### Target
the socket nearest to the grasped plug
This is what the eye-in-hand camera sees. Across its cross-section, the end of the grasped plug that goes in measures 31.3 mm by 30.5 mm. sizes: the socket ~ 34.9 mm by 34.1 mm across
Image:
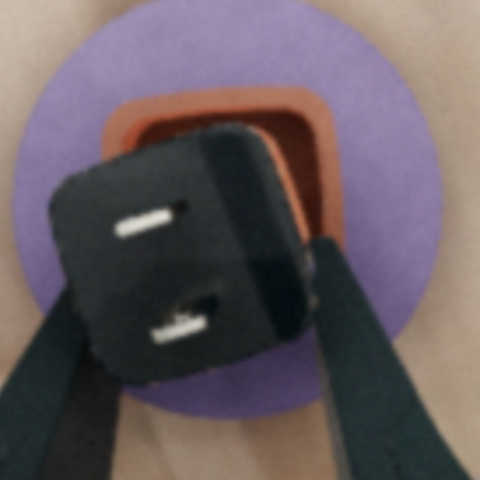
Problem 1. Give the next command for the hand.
Turn the grasped plug 14 deg clockwise, as seen from its rear end. Move the grasped plug 1.5 mm right and 4.0 mm up in the image. Then slide it straight in.
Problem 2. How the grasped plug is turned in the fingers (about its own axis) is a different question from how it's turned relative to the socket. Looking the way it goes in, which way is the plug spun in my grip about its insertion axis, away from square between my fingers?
Counterclockwise
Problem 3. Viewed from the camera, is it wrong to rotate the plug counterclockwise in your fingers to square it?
Yes
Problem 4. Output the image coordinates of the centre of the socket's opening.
(222, 206)
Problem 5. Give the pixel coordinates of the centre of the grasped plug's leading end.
(211, 230)
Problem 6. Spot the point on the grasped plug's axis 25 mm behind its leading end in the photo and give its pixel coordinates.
(192, 247)
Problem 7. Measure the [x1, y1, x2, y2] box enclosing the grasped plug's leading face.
[98, 116, 326, 340]
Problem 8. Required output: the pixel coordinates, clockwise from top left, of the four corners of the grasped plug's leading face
(98, 173), (271, 116), (326, 288), (153, 340)
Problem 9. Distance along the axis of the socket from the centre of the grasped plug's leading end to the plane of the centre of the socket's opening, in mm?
Can't tell exactly from nearly end-on: probably 0 to 9 mm. A look from the side would settle it.
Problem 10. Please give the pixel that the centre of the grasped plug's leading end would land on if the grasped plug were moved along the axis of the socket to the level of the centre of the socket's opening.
(213, 229)
